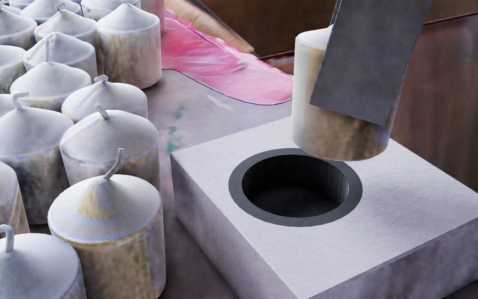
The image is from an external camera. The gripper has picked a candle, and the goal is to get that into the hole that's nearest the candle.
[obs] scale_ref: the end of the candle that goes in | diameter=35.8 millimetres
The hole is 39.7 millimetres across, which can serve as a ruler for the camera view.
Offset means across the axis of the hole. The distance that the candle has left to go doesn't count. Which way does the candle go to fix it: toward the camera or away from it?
Toward the camera, 3 mm.

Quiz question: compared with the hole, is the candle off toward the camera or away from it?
Away from it

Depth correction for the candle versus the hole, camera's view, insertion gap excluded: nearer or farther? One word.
nearer

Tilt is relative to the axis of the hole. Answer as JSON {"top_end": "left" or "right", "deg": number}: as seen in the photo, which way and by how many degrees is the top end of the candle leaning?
{"top_end": "right", "deg": 2}

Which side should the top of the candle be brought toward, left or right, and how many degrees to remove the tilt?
Left, 2°

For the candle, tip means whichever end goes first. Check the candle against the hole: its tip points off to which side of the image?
Left

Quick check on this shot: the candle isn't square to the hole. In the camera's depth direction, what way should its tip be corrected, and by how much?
Away from the camera, 10°

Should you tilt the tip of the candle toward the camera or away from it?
away

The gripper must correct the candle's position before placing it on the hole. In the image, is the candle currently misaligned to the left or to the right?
To the right

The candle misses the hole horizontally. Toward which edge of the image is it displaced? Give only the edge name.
right
